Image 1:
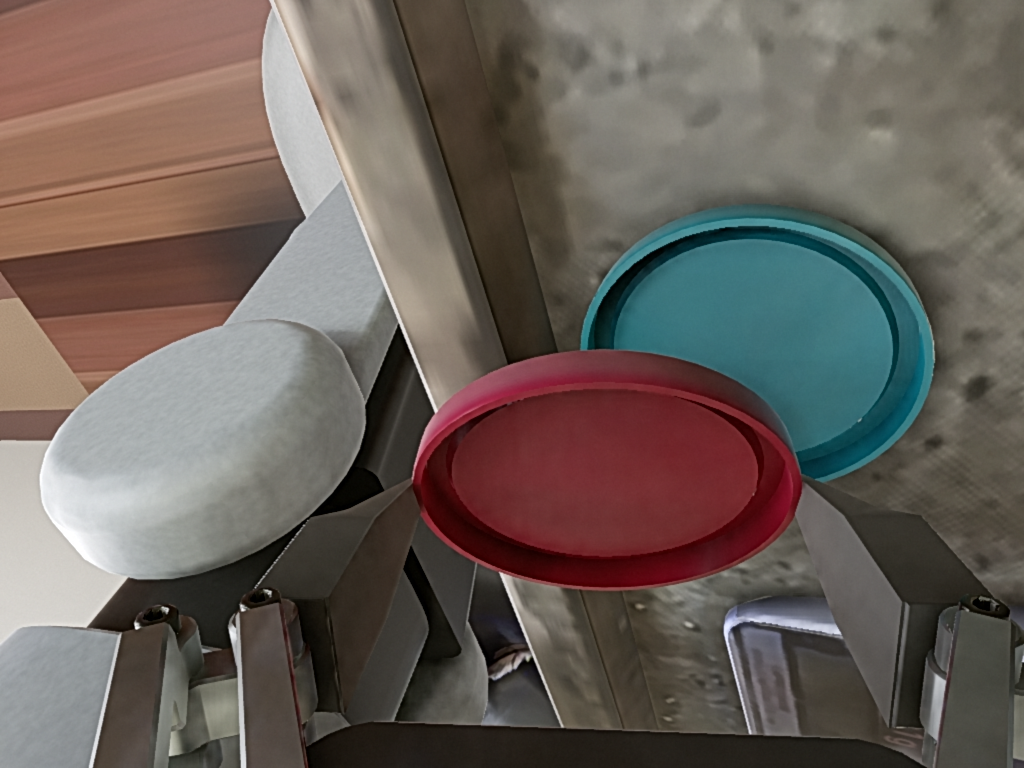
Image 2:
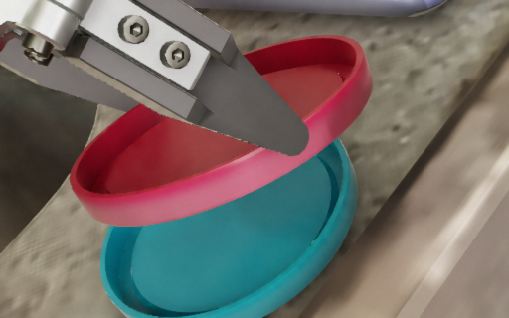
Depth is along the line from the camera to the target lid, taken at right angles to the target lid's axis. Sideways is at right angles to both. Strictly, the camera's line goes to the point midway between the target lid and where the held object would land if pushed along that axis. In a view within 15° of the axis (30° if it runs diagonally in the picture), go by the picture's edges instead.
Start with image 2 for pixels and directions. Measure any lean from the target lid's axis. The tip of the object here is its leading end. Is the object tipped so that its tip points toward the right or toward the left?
Its tip points toward the left.

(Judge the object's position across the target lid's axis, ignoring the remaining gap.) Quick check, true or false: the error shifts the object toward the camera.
True

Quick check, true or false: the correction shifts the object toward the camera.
False

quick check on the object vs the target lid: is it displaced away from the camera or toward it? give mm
toward the camera, 25 mm

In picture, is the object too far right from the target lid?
Yes

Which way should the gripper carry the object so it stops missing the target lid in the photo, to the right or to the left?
It should carry it to the left.

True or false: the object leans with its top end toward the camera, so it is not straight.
False
